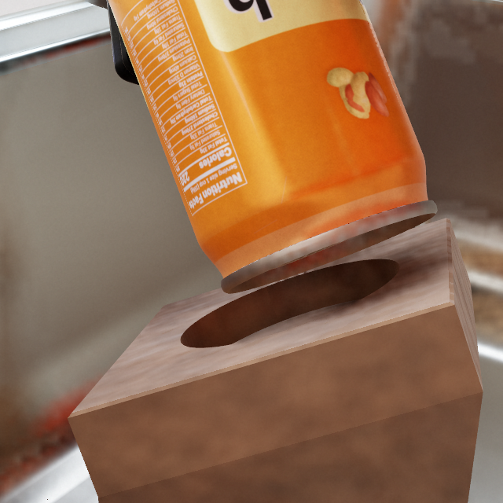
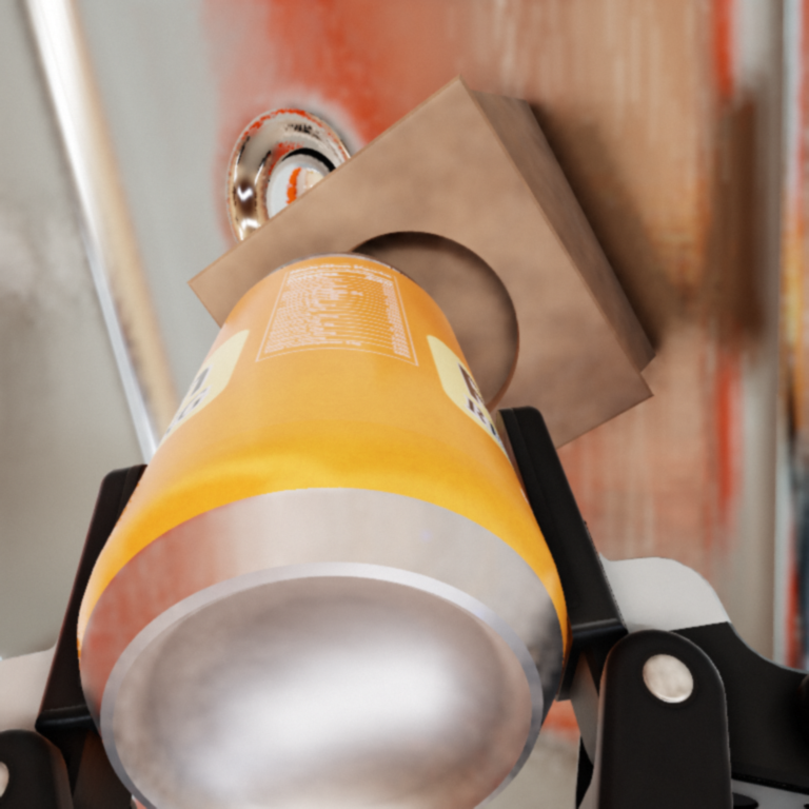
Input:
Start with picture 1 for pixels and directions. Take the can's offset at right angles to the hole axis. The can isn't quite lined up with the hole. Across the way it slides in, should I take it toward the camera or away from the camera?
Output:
away

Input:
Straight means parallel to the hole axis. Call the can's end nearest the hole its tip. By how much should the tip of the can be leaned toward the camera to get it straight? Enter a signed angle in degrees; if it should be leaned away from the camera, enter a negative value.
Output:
-14°

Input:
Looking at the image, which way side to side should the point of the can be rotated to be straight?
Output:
Left

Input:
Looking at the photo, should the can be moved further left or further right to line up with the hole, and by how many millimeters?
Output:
Further left, 13.1 mm

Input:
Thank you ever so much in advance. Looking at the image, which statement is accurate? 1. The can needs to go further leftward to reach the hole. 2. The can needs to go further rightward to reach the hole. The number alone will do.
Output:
1
